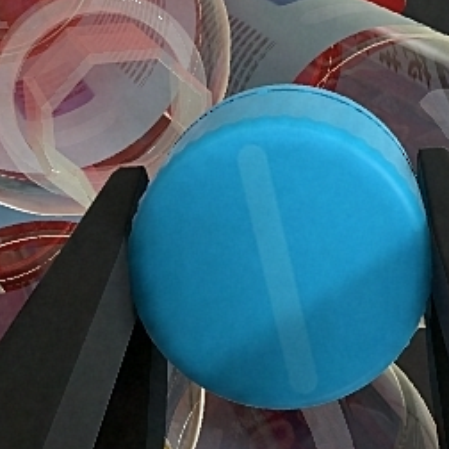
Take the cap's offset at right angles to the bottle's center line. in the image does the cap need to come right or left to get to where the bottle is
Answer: left
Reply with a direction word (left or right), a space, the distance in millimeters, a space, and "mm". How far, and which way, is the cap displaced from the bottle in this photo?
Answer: right 10.7 mm
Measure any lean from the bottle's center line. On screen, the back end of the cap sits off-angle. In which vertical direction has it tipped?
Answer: Up
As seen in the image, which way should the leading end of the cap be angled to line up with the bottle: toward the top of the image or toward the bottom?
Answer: top
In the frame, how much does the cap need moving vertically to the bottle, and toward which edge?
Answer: 1.6 mm, toward the top edge
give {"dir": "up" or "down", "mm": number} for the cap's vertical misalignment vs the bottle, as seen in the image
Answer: {"dir": "down", "mm": 1.6}
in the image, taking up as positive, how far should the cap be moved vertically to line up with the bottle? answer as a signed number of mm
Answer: +1.6 mm
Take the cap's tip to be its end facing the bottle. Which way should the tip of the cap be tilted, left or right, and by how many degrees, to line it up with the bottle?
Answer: Left, 22 degrees
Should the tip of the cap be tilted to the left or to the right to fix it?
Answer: The tip should be tilted to the left.
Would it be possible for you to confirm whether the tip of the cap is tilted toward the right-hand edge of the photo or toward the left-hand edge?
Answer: It is tilted toward the right-hand edge.
